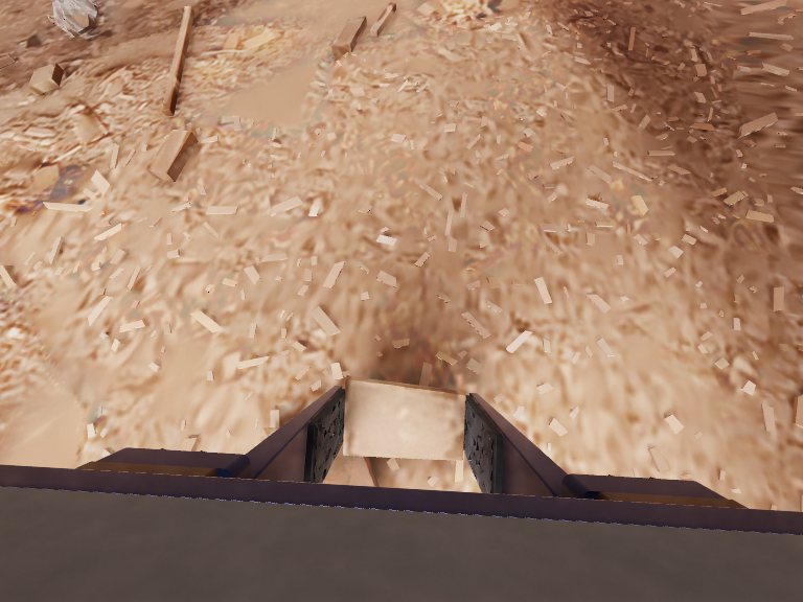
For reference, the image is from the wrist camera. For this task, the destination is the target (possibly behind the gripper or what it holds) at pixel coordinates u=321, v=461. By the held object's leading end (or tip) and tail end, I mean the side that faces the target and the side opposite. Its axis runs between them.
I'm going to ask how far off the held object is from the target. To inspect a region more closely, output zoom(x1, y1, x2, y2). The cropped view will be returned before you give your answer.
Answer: zoom(160, 162, 600, 602)
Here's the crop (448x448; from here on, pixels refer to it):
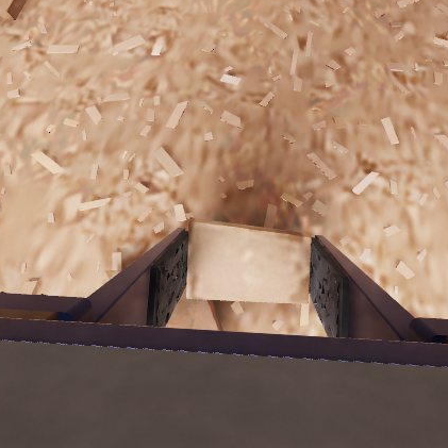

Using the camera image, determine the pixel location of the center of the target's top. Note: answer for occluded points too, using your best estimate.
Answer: x=164, y=305

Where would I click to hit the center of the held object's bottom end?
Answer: x=248, y=256

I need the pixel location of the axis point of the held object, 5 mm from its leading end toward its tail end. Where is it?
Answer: x=248, y=260

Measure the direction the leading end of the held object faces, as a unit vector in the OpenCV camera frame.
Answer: [0.02, 0.07, 1.00]

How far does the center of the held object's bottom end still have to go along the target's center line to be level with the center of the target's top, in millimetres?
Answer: Unclear when looking along the axis: about 0 to 9 mm. A side view would settle it.

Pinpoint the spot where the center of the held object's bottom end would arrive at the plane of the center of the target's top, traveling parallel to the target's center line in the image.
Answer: x=249, y=257

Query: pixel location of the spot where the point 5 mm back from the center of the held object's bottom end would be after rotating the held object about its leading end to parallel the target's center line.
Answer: x=248, y=256

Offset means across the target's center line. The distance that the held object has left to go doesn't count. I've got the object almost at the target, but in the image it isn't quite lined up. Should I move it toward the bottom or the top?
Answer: bottom

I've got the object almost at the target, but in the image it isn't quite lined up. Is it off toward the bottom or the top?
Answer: top

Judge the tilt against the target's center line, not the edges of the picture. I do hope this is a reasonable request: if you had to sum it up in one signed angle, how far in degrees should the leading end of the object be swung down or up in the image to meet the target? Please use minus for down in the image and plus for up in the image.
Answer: -18°

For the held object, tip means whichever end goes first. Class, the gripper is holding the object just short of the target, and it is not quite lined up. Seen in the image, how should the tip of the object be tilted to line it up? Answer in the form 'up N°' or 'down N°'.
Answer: down 18°
